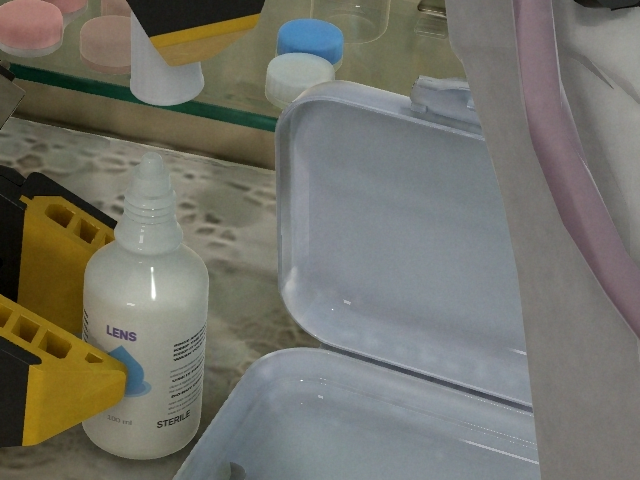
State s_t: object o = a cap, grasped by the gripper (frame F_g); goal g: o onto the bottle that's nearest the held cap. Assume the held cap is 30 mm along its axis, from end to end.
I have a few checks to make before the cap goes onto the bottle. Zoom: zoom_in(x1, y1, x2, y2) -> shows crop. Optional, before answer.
zoom_in(110, 40, 250, 180)
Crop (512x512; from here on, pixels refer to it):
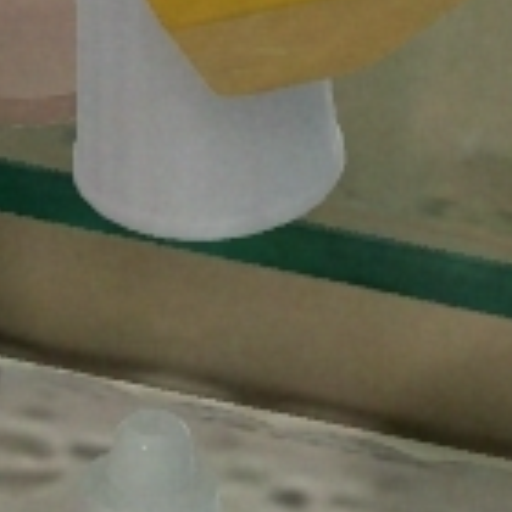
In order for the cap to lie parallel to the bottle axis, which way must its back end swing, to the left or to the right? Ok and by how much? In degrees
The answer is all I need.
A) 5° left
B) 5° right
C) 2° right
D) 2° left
B
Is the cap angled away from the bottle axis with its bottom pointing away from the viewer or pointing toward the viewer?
Away
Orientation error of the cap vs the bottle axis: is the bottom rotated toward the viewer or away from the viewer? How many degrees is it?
3° away
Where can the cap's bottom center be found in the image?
(209, 167)
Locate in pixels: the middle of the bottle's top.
(153, 422)
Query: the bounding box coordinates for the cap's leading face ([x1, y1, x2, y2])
[74, 94, 343, 242]
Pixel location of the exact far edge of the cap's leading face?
(211, 94)
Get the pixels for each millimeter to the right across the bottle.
10.7
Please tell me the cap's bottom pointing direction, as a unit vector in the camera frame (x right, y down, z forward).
[0.02, 0.79, 0.61]
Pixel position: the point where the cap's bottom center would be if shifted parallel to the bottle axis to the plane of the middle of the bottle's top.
(198, 423)
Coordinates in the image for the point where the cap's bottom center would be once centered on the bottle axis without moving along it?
(162, 166)
